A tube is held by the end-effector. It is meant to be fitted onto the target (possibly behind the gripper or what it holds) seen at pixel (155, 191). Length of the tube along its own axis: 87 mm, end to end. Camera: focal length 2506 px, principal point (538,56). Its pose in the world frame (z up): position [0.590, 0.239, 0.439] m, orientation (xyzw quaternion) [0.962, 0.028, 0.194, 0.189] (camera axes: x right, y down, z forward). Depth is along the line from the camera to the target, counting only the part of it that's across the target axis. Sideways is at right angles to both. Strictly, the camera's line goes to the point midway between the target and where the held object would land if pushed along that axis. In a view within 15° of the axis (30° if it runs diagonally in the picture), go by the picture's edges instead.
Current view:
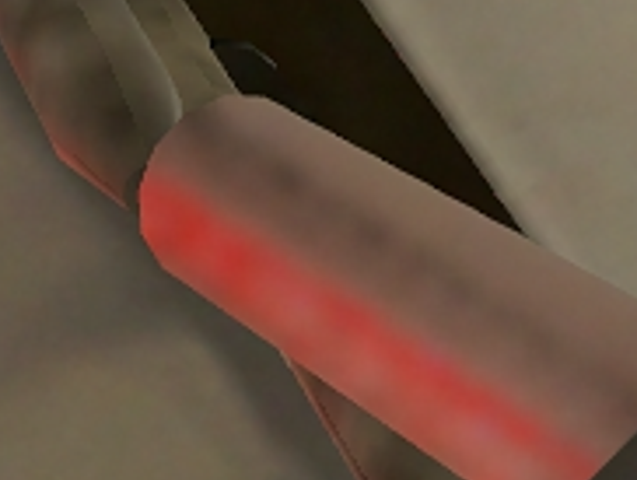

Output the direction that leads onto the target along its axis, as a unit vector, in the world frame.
[0.00, 0.00, -1.00]
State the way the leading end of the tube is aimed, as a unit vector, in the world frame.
[-0.20, -0.13, -0.97]
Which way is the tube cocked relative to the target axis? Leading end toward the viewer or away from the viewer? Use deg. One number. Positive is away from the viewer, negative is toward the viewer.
0
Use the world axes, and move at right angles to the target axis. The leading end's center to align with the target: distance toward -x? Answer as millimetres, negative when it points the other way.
4
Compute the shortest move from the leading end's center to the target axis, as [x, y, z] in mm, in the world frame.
[-3.9, -1.1, 0.0]
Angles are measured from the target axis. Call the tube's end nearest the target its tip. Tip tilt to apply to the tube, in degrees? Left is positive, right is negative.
-14°
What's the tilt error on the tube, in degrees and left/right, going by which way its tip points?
14° left
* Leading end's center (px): (229,191)
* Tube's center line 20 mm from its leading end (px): (398,295)
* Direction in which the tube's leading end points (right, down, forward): [-0.56, -0.24, 0.80]
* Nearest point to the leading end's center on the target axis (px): (165,211)
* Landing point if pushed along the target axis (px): (218,172)
